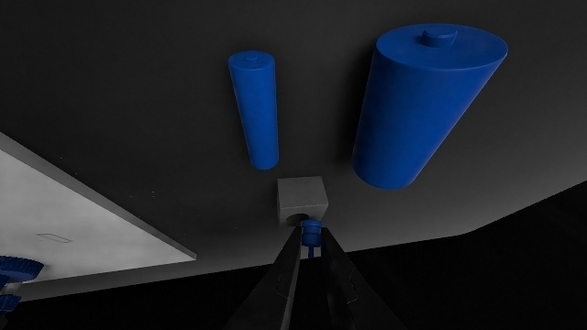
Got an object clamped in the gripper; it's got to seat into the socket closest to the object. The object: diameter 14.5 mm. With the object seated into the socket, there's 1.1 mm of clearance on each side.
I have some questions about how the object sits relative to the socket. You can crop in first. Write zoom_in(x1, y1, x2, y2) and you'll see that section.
zoom_in(270, 170, 370, 270)
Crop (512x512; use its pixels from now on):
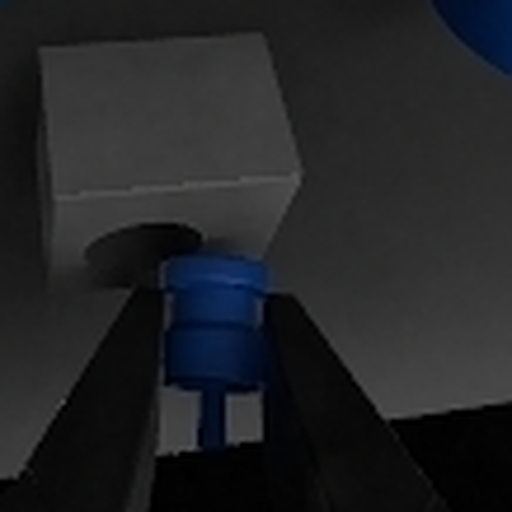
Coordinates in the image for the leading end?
[214, 267]
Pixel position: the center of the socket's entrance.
[143, 248]
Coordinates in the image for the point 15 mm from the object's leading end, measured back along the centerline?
[212, 386]
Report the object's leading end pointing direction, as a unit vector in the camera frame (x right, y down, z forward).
[0.07, -0.86, 0.51]
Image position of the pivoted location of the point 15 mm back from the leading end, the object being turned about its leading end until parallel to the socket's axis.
[238, 382]
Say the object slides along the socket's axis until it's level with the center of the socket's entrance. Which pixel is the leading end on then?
[208, 237]
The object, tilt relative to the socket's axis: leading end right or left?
Right
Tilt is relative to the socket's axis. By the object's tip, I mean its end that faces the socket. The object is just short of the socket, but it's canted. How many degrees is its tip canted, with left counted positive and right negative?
-12°
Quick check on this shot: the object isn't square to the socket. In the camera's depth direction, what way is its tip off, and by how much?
Toward the camera, 7°
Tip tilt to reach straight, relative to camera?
7° away from the camera.
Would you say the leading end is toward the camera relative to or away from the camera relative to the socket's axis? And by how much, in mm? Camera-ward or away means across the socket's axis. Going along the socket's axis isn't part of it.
0.1 mm toward
